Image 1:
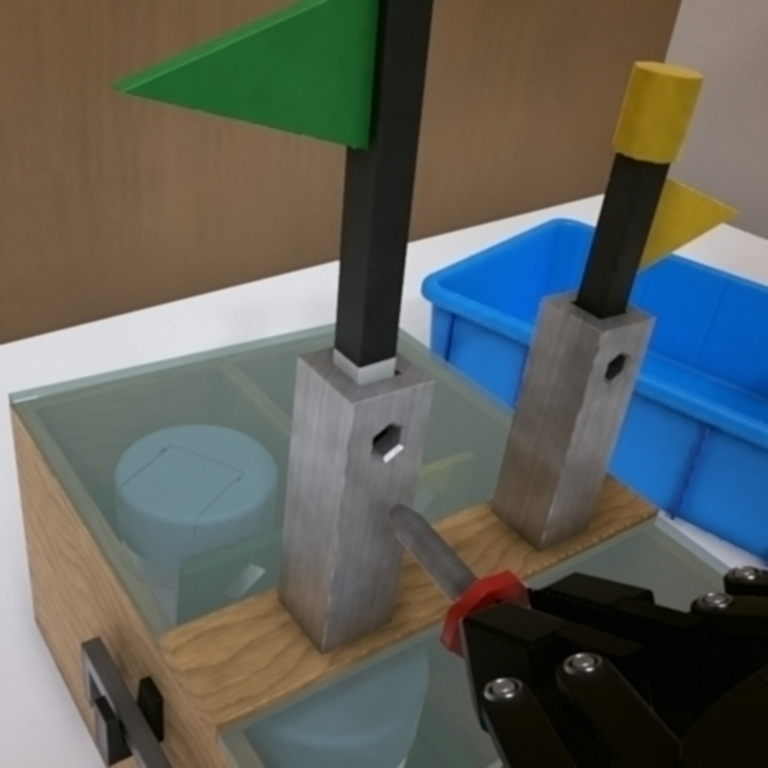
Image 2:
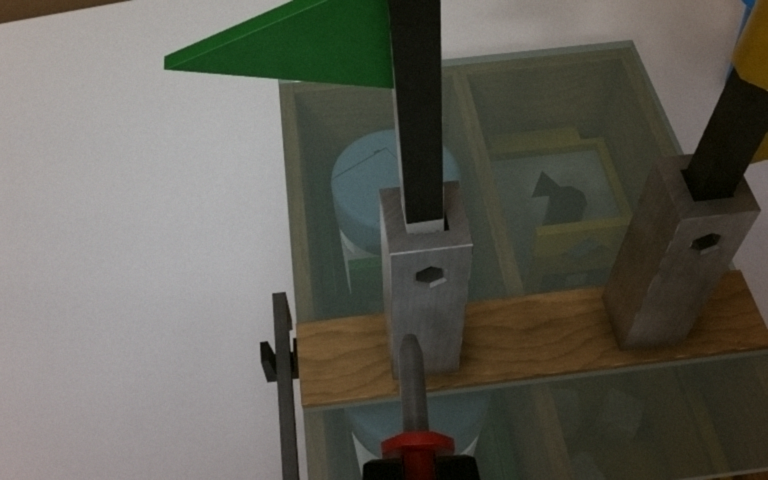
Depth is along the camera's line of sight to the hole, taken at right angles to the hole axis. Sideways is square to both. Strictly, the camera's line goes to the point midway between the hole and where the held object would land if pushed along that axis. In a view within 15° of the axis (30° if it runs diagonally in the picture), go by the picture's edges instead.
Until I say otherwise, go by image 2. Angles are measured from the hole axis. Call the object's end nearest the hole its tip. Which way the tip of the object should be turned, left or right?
It should be turned to the left.
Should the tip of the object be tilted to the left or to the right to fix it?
The tip should be tilted to the left.
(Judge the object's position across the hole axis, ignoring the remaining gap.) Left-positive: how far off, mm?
7.6 mm
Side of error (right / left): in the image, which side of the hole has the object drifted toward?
Left
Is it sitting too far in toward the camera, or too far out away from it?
Too far out away from it
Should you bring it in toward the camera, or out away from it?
In toward the camera
